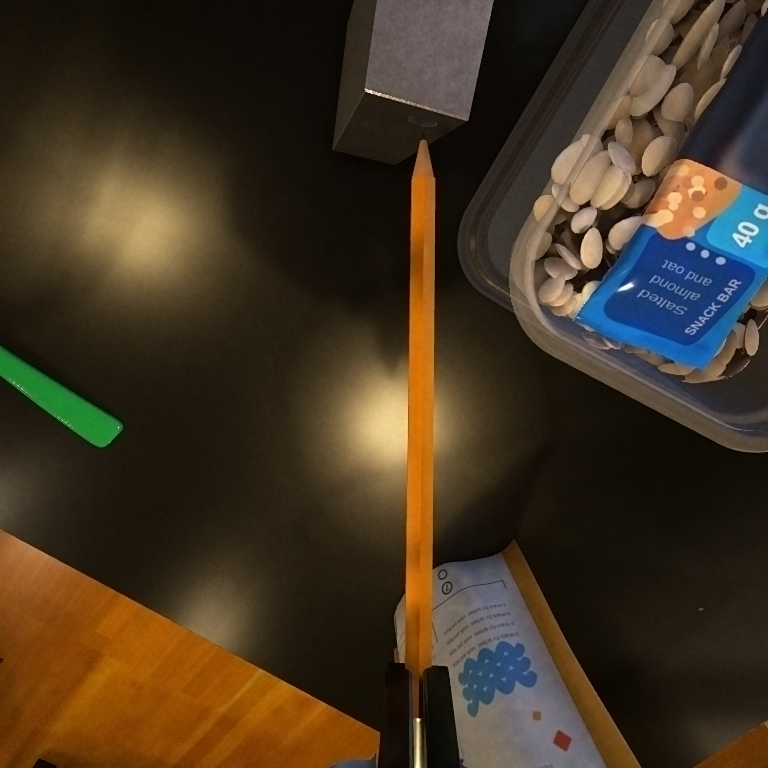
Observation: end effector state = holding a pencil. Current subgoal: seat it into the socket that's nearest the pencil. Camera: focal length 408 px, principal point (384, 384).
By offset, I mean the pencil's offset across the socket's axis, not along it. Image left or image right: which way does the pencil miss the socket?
Image right

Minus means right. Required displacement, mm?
1.0 mm

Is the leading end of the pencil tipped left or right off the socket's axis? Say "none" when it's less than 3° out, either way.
Left

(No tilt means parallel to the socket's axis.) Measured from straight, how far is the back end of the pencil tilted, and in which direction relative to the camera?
24°, toward the camera

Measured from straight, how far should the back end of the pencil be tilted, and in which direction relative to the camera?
24°, away from the camera

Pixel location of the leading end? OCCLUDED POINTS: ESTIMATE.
(423, 132)

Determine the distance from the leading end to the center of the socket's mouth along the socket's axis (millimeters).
2.8 mm

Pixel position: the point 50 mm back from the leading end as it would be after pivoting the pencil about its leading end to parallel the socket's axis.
(393, 296)
